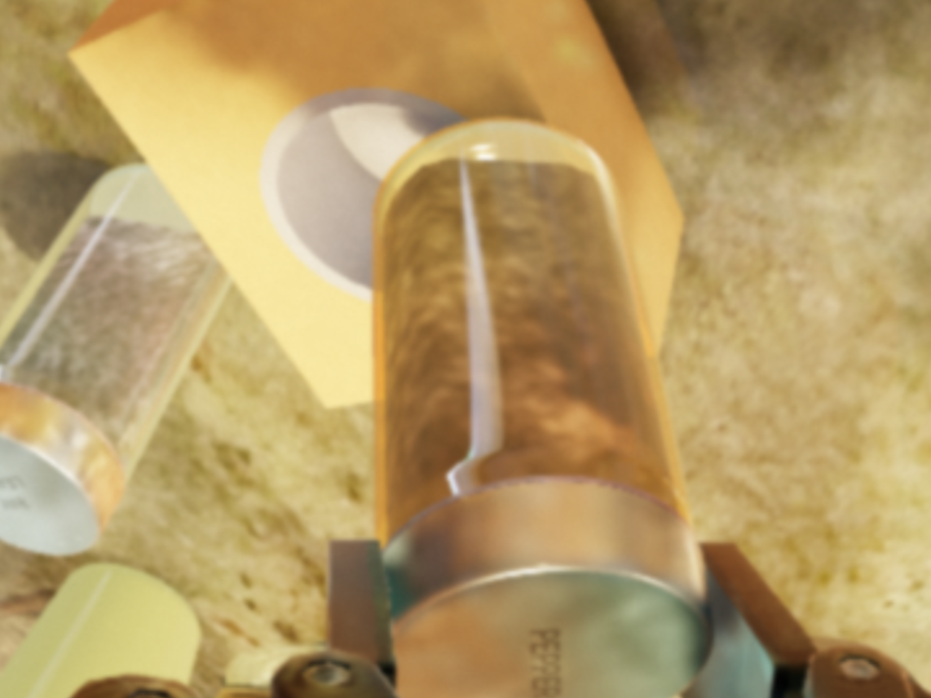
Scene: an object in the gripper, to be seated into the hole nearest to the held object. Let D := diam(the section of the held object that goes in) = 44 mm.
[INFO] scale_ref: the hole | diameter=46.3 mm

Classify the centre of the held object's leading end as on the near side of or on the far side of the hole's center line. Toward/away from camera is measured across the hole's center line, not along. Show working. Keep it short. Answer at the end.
Leading end at (496,212), hole at (393,206)
Gap along the axis ≈ 7.1 mm
Pushed straight in, it lands at (504,189)
Its miss has a component of 58.0 px to the near side
Scale that way ≈ 4.09 px/mm
Offset = 58.0 / 4.09 = 14.2 mm
Answer: Near side

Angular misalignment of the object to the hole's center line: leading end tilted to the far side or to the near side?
Far side

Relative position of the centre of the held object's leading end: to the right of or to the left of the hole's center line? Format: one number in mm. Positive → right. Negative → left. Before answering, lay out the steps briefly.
Leading end at (496,212), hole at (393,206)
Gap along the axis ≈ 7.1 mm
Pushed straight in, it lands at (504,189)
Its miss has a component of 96.4 px right
Scale that way ≈ 5.44 px/mm
Offset = 96.4 / 5.44 = 17.7 mm
Answer: +17.7

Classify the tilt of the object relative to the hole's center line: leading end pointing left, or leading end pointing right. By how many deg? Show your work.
Leading end at (496,212)
50 mm back along its center line: (521,422)
If it were straight, that would be at (423,415)
The difference has a component of 92.6 px right
At about 6.68 px/mm, that's 92.6 / 6.68 = 13.9 mm
Its rear end leans asin(13.9 / 50) = 16° that way, so its leading end points left
Answer: Left, 16°
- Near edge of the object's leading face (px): (535,116)
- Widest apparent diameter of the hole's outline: 246 px
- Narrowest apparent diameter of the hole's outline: 182 px
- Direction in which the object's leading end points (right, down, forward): [0.02, -0.80, 0.60]
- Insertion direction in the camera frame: [0.31, -0.78, 0.55]
